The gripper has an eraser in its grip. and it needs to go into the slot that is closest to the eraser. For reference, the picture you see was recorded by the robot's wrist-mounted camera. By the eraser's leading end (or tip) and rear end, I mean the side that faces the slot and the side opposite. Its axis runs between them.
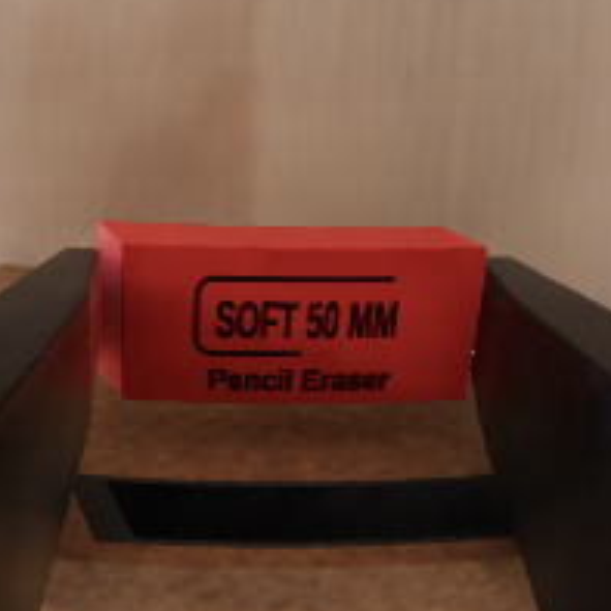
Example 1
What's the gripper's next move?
Shift the eraser 5.5 mm right and 12.9 mm towards the camera. Then slide it straight in.
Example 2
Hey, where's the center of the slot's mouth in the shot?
[315, 513]
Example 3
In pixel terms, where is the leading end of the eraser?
[279, 389]
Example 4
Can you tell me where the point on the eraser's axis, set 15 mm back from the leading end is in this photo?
[287, 278]
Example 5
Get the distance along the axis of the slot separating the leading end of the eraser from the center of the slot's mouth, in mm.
8.6
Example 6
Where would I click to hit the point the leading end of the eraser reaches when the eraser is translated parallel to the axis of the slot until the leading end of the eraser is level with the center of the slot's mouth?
[274, 447]
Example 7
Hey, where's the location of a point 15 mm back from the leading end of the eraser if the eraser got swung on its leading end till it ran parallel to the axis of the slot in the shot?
[288, 277]
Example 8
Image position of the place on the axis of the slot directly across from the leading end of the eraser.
[323, 452]
